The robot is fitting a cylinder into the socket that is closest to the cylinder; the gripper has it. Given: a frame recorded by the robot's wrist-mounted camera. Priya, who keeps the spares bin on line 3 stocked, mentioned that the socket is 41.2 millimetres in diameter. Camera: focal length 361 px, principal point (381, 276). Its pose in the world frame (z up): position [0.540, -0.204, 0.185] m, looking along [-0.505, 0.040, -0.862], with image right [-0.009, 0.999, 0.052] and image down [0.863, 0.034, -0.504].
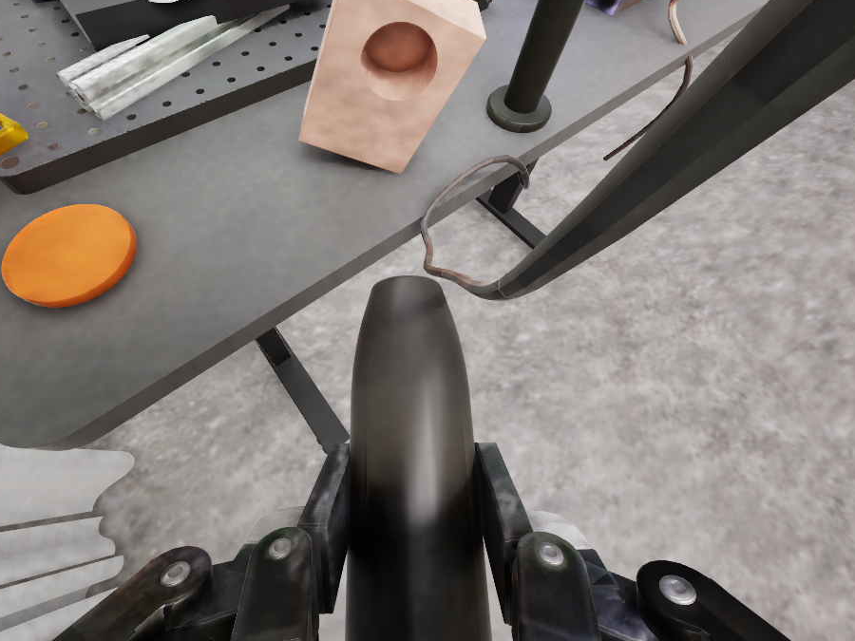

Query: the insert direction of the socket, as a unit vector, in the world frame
[-1.00, 0.00, 0.00]
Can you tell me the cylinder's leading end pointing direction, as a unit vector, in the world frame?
[-0.99, -0.02, 0.16]
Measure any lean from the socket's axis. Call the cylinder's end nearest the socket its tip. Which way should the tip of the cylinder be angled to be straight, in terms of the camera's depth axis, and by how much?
Away from the camera, 10°
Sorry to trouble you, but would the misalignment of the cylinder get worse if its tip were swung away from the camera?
No
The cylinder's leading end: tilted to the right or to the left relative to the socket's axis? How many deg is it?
0 deg
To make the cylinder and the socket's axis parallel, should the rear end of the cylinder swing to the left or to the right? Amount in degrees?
0 deg
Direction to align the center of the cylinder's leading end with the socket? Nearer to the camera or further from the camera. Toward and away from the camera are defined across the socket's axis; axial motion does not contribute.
nearer
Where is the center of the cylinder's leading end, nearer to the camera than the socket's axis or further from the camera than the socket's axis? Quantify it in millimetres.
further, 7.8 mm
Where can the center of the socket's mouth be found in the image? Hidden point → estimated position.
(398, 64)
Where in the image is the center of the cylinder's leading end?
(406, 285)
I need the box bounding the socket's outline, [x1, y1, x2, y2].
[360, 21, 437, 100]
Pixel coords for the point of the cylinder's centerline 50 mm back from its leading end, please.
(410, 432)
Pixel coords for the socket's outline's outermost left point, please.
(360, 67)
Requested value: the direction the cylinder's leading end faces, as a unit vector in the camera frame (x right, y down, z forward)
[0.00, -0.93, 0.36]
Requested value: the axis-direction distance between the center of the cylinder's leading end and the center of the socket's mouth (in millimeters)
129.4 mm
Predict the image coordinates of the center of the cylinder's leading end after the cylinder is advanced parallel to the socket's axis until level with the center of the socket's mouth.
(400, 79)
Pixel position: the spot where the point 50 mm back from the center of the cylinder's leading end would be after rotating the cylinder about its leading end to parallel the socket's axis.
(410, 431)
